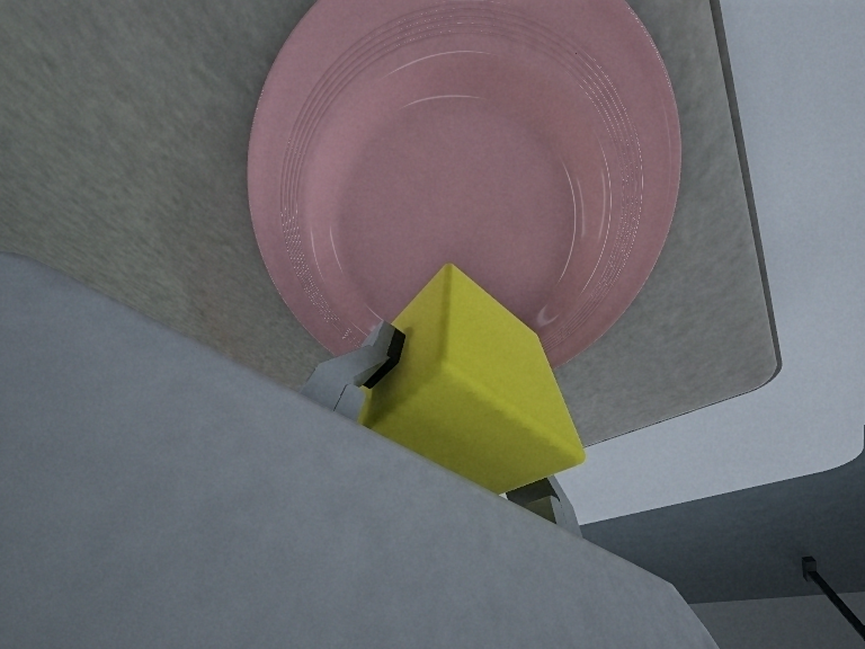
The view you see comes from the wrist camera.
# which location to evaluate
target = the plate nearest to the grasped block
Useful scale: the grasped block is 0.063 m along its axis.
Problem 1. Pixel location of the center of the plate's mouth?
(452, 258)

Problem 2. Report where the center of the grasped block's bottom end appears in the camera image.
(453, 337)

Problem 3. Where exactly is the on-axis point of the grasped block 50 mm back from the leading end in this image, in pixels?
(450, 423)

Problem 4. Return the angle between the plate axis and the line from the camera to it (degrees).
19 deg

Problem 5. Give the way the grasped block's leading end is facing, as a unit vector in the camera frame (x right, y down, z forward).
[0.08, -0.57, 0.81]

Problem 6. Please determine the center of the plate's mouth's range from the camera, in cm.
13.6 cm

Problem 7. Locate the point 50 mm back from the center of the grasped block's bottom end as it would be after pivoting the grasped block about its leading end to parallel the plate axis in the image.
(455, 421)

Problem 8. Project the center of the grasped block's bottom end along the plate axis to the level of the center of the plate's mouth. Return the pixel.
(452, 316)

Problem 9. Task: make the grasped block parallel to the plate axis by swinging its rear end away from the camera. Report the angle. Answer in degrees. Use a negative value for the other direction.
-1

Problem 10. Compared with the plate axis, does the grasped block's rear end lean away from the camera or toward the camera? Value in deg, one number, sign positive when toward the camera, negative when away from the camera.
-1

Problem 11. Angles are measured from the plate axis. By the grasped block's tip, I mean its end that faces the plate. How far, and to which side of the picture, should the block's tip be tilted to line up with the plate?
2° to the left

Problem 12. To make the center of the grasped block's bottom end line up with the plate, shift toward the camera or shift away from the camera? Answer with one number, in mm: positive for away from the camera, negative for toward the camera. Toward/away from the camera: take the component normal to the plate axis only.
-34.5

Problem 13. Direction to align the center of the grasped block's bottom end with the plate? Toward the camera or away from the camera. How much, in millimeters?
toward, 34.5 mm

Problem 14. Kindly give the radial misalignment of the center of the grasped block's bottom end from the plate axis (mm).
34.5 mm
